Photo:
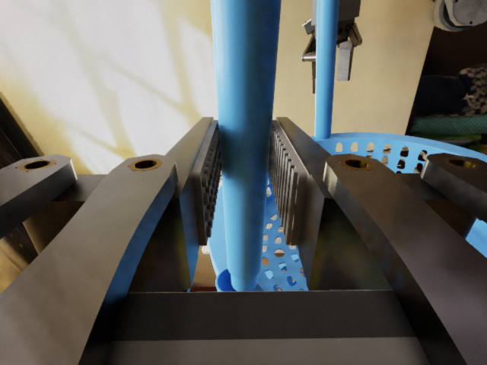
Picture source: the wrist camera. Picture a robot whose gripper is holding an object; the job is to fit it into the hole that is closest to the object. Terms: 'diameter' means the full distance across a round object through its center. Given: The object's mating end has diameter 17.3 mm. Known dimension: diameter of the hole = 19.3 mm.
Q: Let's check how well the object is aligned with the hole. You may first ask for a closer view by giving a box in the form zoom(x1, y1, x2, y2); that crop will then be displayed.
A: zoom(190, 220, 290, 320)
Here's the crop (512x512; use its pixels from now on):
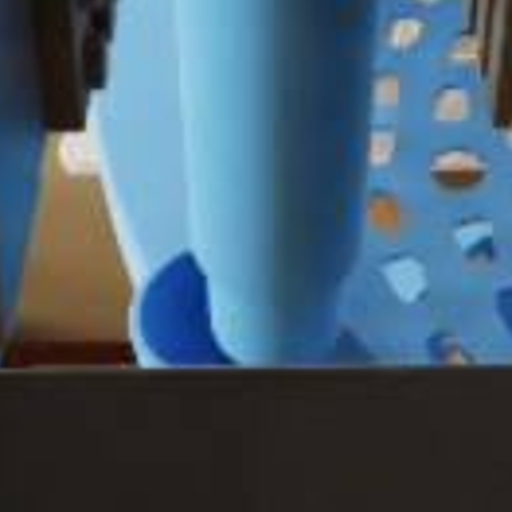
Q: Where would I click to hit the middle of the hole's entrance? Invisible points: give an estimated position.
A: (211, 306)
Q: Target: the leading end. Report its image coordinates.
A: (276, 315)
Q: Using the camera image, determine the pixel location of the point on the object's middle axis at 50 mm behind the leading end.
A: (278, 50)
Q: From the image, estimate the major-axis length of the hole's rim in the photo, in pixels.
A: 146 px
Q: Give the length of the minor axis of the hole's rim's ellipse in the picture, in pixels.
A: 121 px
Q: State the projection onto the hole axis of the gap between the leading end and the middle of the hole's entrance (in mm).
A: 3.3 mm
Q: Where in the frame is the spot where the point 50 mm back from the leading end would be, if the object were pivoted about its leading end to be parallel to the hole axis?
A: (212, 41)
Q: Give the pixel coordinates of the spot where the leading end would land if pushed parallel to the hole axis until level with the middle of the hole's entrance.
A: (280, 330)
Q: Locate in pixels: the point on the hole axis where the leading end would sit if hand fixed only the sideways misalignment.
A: (207, 291)
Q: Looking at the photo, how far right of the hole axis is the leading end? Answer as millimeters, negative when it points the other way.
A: 8.0
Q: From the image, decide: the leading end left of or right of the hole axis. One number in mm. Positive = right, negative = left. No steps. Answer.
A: 8.0
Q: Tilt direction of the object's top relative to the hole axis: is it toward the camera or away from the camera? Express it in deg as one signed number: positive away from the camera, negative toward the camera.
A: -4
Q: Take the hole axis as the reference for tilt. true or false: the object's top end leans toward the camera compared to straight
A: true
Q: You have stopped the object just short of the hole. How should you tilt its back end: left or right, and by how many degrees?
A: Left, 7°
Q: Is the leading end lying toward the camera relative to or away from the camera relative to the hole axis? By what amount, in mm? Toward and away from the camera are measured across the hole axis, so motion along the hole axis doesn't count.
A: Toward, 6.7 mm
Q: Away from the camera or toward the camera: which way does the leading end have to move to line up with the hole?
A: Away
